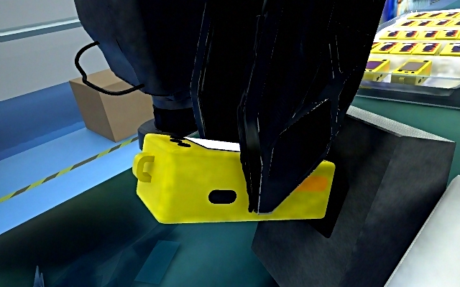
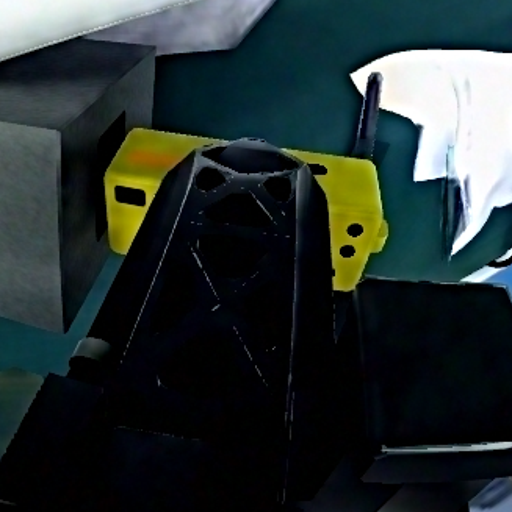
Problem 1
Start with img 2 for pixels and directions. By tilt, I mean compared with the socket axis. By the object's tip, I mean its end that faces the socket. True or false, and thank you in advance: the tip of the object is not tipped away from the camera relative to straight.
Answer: False

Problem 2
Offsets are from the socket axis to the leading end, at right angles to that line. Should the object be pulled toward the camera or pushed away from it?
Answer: pushed

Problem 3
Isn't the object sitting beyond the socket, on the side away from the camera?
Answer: No

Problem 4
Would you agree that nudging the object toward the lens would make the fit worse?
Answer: Yes

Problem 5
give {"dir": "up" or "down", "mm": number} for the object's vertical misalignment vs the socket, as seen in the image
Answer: {"dir": "down", "mm": 3.4}

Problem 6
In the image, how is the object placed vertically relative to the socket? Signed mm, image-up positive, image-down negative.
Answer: -3.4 mm
